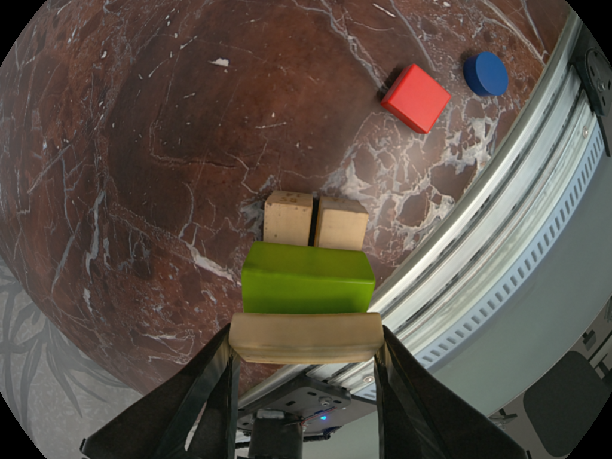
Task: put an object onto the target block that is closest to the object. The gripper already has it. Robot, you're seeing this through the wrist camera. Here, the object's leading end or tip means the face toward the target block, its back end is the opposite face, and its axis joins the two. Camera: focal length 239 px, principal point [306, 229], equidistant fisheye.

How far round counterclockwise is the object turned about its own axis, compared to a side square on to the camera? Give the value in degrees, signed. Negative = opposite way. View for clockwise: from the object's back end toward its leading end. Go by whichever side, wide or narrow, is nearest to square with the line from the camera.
1
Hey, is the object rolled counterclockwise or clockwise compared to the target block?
Counterclockwise
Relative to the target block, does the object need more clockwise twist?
Yes.
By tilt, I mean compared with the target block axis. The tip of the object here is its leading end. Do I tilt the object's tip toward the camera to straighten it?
No.
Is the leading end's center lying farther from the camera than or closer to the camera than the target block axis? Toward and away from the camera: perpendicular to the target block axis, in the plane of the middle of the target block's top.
Farther
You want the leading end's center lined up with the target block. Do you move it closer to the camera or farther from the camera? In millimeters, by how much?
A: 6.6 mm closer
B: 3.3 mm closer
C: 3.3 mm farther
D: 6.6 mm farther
A
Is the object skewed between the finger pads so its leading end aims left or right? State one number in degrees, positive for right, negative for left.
0
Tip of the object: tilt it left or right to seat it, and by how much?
Right by 2°
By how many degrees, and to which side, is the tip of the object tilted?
2° to the left
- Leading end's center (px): [306, 326]
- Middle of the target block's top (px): [306, 302]
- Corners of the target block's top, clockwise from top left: [239, 268], [377, 281], [362, 328], [243, 317]
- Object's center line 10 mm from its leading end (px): [306, 347]
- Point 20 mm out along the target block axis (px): [304, 335]
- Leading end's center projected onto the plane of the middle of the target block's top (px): [307, 313]
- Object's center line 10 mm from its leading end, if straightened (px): [306, 343]
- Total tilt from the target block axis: 22°
